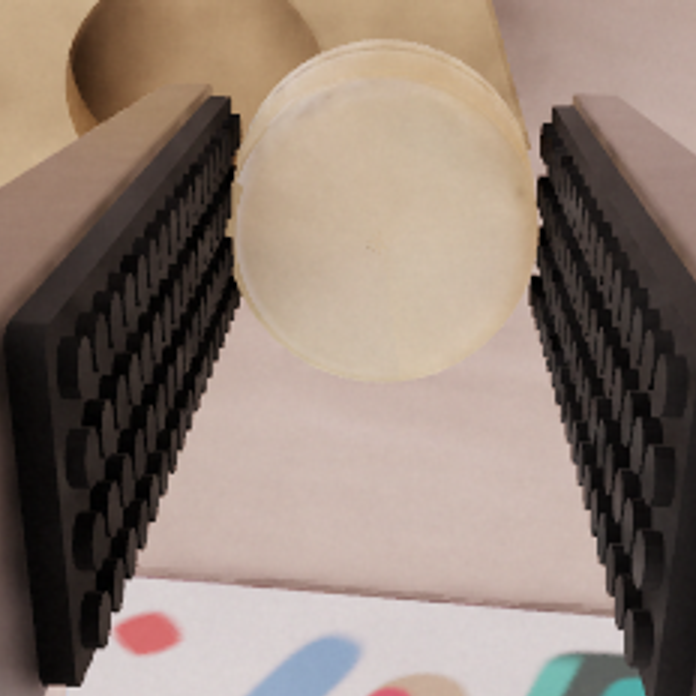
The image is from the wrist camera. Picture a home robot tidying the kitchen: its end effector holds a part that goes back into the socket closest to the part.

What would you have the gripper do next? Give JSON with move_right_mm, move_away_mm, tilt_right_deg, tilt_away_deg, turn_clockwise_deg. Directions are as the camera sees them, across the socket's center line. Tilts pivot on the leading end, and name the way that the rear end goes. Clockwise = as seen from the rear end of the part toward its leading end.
{"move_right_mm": -18.6, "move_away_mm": 1.3, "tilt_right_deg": 6, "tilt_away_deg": 16, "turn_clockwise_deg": 0}

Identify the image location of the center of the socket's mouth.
(198, 95)

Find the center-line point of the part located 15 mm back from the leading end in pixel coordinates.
(381, 236)

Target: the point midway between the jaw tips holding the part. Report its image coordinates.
(388, 209)

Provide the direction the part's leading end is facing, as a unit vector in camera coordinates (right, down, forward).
[0.02, -0.50, 0.87]

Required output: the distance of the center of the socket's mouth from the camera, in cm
16.8 cm

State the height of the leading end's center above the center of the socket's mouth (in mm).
29.7 mm

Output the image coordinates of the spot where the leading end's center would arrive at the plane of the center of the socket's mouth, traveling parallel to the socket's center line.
(352, 63)
